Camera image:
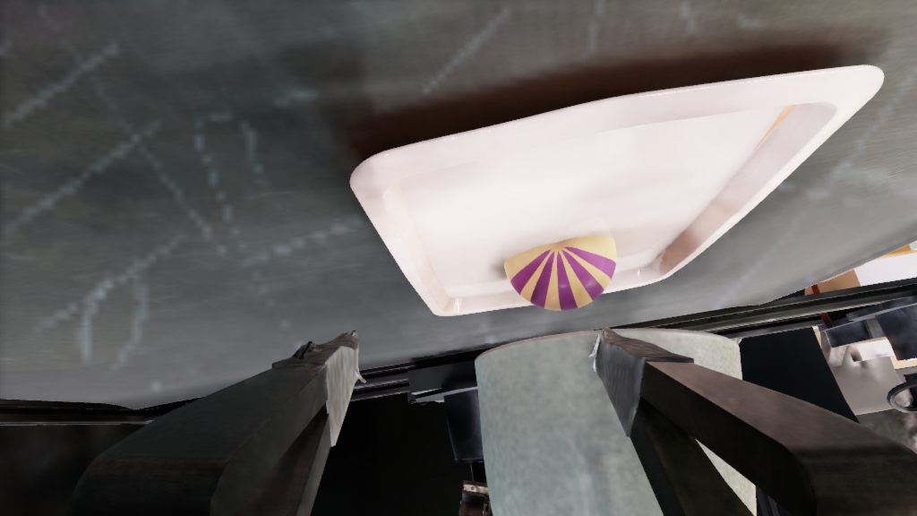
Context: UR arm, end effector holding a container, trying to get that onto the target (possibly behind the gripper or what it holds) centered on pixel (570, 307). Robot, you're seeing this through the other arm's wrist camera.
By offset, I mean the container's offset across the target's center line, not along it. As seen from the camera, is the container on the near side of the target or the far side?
far
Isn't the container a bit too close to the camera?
No
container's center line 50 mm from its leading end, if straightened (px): (625, 463)
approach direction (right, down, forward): [-0.15, -0.94, 0.31]
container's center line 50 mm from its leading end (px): (611, 464)
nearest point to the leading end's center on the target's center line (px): (582, 357)
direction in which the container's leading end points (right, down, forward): [-0.01, -0.93, 0.37]
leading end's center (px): (600, 356)
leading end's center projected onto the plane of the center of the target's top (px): (588, 307)
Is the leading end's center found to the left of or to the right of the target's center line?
right
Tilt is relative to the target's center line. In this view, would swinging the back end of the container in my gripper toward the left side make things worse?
Yes
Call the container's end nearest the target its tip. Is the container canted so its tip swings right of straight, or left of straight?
Right
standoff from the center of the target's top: 25.1 mm
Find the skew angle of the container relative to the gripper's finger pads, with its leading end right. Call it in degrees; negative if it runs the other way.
-6
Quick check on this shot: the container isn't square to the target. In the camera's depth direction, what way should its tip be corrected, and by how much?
Toward the camera, 5°
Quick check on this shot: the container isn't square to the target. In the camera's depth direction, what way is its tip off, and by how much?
Away from the camera, 5°
